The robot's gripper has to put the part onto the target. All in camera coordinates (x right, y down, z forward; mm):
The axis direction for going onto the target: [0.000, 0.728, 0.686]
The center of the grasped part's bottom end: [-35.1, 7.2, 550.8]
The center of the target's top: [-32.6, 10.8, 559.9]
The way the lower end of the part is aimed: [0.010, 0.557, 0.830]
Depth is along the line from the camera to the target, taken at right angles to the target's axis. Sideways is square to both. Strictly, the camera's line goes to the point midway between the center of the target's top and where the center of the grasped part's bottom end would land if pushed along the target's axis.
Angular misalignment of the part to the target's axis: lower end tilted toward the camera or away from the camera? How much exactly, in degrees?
Away, 13°
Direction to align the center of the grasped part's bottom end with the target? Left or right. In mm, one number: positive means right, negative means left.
3
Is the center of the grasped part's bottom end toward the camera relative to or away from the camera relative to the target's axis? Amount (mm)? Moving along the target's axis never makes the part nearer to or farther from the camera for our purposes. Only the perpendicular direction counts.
Toward, 4 mm
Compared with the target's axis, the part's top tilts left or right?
Left
